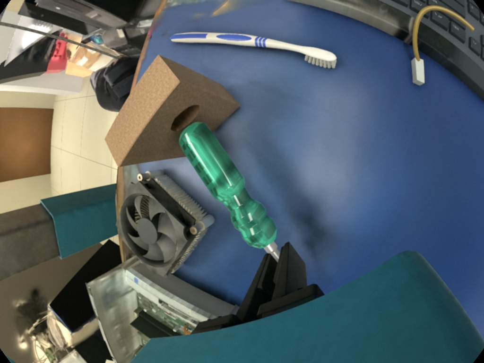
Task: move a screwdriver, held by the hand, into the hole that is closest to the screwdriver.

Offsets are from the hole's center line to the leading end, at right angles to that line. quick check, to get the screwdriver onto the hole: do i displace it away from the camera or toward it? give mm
toward the camera, 9.1 mm
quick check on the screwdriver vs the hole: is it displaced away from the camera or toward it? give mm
away from the camera, 9.1 mm
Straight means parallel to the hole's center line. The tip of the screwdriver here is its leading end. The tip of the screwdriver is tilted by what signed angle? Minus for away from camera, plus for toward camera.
+3.7°
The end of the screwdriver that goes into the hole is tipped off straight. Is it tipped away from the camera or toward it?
toward
